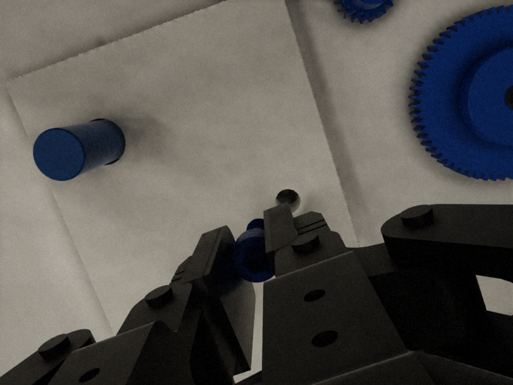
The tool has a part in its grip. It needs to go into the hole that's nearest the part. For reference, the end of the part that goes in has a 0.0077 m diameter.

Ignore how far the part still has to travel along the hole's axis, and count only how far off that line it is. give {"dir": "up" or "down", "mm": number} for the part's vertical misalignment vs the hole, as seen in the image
{"dir": "down", "mm": 1}

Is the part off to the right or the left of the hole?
It's off to the left.

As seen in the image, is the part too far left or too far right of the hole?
Too far left
